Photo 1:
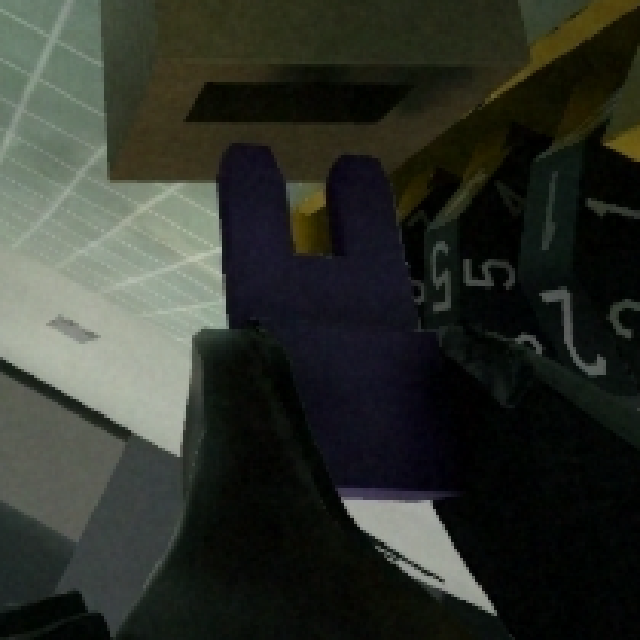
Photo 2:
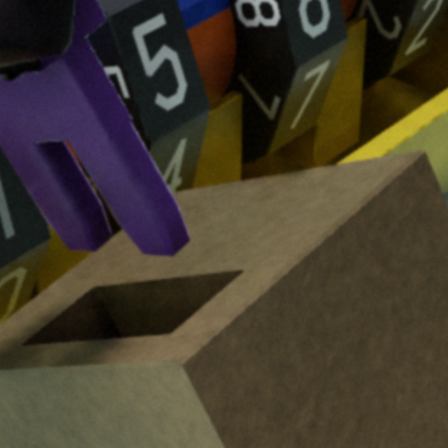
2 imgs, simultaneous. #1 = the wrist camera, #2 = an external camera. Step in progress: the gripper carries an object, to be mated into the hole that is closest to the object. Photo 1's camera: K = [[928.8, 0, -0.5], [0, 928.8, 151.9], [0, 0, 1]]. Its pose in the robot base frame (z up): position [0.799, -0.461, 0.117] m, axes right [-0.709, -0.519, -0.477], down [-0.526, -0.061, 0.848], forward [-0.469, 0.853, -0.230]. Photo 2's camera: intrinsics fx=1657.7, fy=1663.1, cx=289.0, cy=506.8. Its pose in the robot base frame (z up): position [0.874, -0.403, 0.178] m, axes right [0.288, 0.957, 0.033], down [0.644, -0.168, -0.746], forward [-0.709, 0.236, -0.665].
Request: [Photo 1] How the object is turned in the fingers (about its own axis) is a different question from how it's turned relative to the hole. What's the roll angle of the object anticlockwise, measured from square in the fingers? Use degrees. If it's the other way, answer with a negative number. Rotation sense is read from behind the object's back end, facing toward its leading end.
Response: -9
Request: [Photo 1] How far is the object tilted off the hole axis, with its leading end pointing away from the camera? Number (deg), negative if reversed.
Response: 6
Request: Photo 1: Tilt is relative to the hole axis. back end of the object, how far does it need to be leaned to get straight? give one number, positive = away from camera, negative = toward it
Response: +6°
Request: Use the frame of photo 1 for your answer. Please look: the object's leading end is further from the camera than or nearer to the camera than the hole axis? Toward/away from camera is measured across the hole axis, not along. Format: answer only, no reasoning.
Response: Further
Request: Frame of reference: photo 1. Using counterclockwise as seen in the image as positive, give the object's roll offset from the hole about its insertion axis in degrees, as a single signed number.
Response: -8
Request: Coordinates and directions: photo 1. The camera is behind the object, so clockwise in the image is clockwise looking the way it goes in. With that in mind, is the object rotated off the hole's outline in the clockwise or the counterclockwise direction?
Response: It's rotated off in the clockwise direction.
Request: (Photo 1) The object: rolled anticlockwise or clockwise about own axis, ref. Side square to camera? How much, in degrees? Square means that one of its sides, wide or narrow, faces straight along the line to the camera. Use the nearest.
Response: Clockwise, 29°
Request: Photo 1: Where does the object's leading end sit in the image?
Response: (301, 153)
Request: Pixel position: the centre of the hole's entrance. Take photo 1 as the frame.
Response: (295, 104)
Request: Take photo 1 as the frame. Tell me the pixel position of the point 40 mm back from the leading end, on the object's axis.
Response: (337, 435)
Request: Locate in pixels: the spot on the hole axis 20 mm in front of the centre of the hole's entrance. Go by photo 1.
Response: (313, 240)
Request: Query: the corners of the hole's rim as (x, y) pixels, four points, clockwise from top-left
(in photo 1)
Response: (205, 82), (419, 83), (376, 123), (183, 122)
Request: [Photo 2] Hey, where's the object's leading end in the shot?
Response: (130, 247)
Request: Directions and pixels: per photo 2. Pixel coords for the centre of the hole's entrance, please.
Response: (129, 308)
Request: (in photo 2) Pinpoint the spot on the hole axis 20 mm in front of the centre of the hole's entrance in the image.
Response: (51, 161)
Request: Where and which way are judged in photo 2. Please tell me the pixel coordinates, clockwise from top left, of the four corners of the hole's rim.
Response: (19, 345), (93, 286), (246, 269), (170, 334)
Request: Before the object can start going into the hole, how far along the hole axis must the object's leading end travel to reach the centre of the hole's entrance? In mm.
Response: 5.2 mm
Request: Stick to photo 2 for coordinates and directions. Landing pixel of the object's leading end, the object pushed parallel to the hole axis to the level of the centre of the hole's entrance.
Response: (149, 284)
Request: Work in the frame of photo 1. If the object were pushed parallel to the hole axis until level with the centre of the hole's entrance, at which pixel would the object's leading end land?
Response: (297, 120)
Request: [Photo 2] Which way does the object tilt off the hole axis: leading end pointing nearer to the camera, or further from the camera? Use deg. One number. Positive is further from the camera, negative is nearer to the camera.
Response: 5
